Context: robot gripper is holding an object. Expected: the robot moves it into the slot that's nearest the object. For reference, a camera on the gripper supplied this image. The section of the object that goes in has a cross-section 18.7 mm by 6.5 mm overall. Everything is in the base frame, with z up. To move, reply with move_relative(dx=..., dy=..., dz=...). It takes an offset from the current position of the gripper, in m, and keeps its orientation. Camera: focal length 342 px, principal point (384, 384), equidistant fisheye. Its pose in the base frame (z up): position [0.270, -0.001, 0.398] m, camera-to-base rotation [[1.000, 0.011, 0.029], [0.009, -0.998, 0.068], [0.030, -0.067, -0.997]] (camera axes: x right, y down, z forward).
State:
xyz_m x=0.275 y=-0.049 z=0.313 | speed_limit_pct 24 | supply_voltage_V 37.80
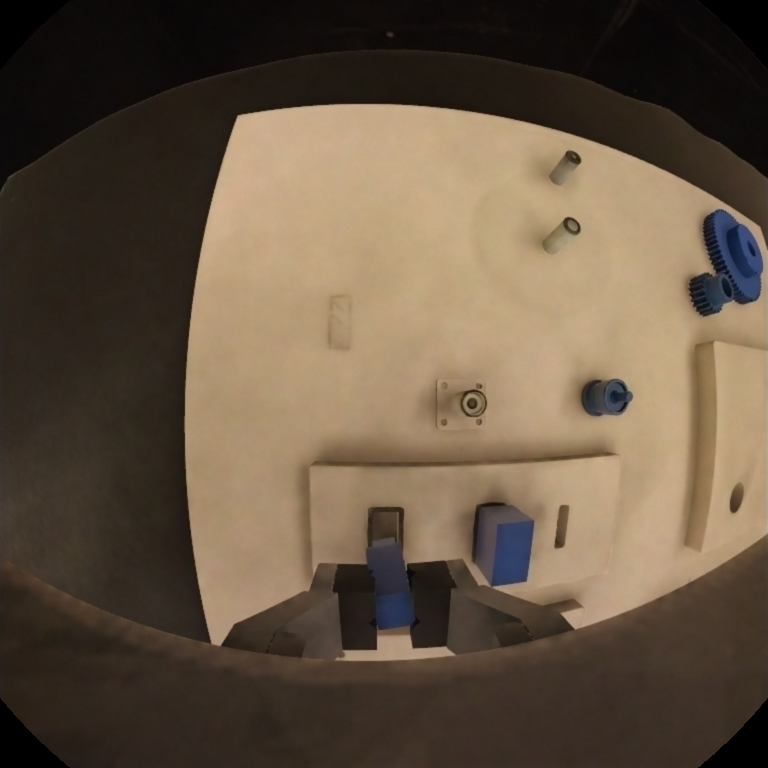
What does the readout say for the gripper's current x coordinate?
0.275

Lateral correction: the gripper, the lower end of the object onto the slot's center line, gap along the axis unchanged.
move_relative(dx=-0.001, dy=0.004, dz=0.000)
